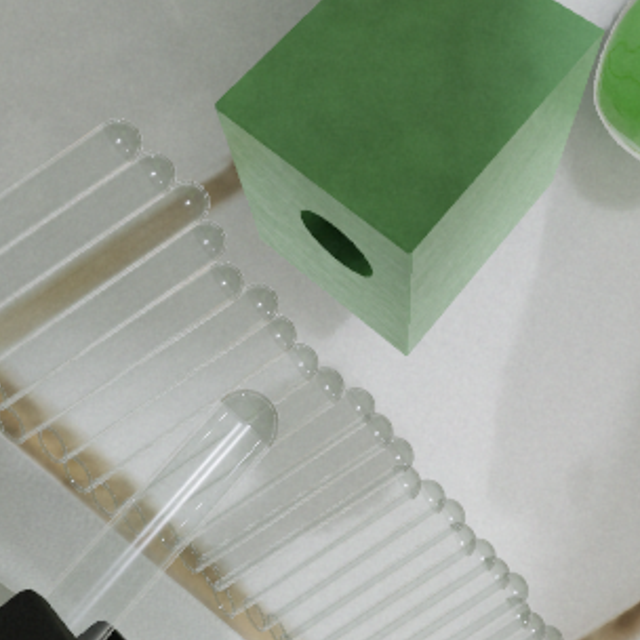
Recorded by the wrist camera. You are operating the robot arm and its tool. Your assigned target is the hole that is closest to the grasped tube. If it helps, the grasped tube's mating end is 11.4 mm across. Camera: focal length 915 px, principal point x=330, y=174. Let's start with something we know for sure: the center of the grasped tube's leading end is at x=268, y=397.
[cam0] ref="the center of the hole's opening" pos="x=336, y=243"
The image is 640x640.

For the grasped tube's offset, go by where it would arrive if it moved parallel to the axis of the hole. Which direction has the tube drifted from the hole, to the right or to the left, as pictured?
It has drifted to the right.

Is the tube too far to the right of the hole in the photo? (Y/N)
Y

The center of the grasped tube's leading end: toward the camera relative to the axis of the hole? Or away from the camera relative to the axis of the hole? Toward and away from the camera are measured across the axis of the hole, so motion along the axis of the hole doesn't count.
Toward
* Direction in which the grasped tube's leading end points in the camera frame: [0.66, -0.69, 0.31]
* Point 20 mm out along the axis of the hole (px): x=260, y=326
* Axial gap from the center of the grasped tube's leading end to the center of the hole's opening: 28.5 mm
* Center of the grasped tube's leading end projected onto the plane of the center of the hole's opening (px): x=379, y=270
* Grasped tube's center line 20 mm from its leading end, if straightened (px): x=182, y=495
